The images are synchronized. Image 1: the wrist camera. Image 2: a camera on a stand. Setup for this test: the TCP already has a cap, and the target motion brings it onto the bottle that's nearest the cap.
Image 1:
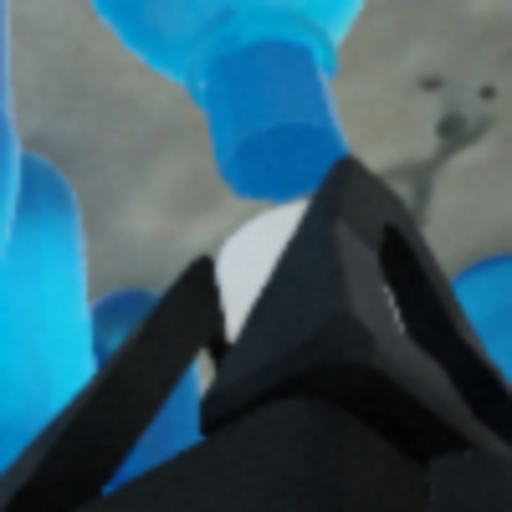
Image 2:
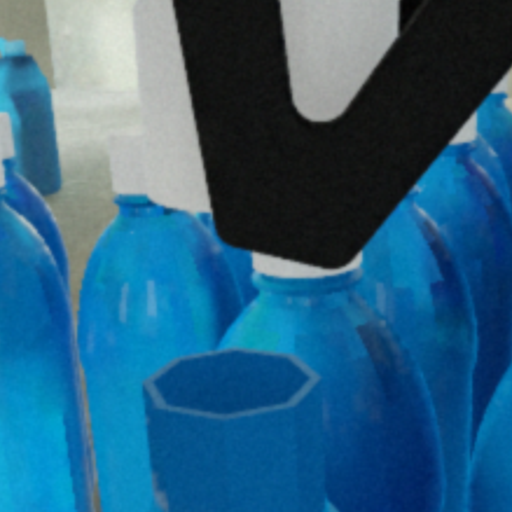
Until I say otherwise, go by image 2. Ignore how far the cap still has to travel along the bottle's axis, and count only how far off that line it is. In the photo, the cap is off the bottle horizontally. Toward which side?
The right side
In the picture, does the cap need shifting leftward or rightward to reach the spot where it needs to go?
It needs shifting leftward.
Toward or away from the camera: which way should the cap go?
Away from the camera
